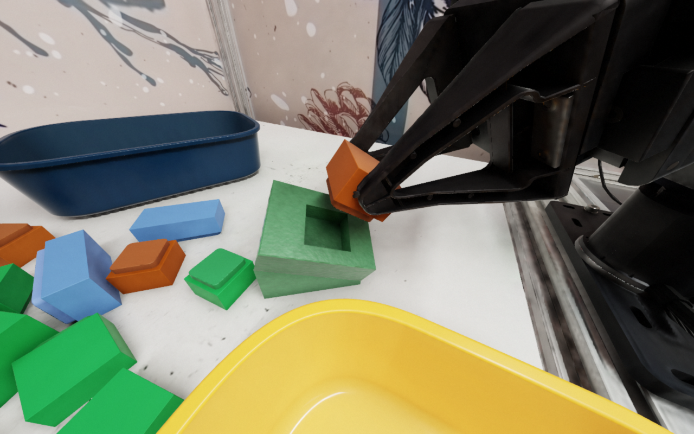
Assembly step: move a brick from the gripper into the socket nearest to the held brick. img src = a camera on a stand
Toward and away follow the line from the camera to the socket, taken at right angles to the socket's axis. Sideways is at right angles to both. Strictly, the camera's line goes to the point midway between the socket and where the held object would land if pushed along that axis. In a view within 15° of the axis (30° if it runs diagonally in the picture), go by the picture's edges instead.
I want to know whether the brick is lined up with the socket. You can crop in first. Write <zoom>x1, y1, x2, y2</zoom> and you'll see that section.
<zoom>240, 120, 420, 300</zoom>
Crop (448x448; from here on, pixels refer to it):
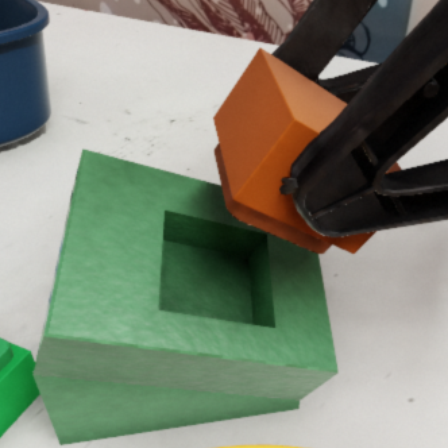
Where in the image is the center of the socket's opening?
(218, 267)
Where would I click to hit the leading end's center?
(267, 200)
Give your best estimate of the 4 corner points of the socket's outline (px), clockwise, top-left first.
(164, 210), (266, 233), (275, 328), (158, 310)
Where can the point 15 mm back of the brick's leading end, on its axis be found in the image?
(308, 150)
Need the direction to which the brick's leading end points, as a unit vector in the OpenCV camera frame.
[-0.57, 0.68, 0.46]
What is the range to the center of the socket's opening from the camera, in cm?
14.8 cm
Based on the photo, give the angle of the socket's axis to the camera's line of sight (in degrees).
40 degrees
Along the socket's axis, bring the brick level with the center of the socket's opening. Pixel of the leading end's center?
(208, 285)
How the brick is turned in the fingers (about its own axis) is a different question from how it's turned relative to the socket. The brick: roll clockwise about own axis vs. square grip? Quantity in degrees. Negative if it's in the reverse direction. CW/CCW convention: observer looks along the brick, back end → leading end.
0
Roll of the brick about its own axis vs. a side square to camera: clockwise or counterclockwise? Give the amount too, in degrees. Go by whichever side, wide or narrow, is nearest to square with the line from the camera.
Counterclockwise, 32 degrees
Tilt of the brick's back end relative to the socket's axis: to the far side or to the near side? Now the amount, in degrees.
Far side, 17 degrees
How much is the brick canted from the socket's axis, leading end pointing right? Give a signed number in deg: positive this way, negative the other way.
-4
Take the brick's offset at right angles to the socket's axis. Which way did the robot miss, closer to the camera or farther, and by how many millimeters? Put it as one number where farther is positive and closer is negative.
-7.5 mm
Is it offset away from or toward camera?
Toward
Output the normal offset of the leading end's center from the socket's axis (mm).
7.5 mm
